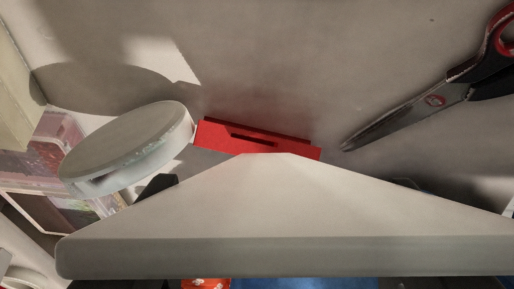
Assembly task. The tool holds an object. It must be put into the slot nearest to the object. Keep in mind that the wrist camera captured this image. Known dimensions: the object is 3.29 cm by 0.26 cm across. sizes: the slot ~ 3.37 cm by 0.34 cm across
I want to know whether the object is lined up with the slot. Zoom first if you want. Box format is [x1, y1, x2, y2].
[200, 100, 330, 230]
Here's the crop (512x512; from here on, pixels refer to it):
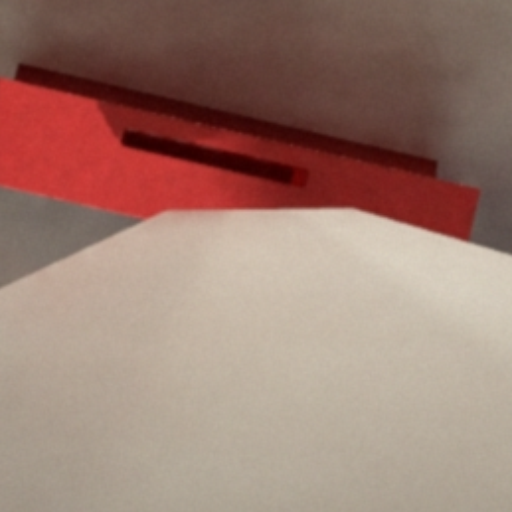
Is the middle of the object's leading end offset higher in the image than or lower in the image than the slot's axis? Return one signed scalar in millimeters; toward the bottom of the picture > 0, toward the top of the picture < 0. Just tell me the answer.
10.1
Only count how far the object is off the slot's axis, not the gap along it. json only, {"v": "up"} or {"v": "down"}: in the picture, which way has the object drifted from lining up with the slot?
{"v": "down"}
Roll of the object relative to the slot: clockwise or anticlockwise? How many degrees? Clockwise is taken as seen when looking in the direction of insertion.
14° anticlockwise
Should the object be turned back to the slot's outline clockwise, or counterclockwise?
clockwise
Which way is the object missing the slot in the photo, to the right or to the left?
It's missing it to the right.
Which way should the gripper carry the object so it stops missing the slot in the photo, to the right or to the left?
It should carry it to the left.
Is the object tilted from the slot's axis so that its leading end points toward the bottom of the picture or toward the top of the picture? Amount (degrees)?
0°
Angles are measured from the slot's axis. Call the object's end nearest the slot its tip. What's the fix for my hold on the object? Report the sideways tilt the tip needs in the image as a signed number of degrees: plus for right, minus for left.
-3°
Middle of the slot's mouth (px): (215, 157)
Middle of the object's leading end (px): (260, 217)
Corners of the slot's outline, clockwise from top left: (123, 126), (309, 169), (305, 188), (119, 145)
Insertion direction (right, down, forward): [-0.05, -0.01, 1.00]
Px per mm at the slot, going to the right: 5.7
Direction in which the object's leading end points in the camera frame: [0.01, 0.00, 1.00]
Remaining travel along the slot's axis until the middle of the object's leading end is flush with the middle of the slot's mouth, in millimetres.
Hard to tell when looking along the axis: about 0 to 19 mm. A side view would help.
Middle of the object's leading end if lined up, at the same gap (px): (218, 157)
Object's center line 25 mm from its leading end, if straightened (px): (270, 221)
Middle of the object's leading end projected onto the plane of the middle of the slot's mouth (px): (255, 215)
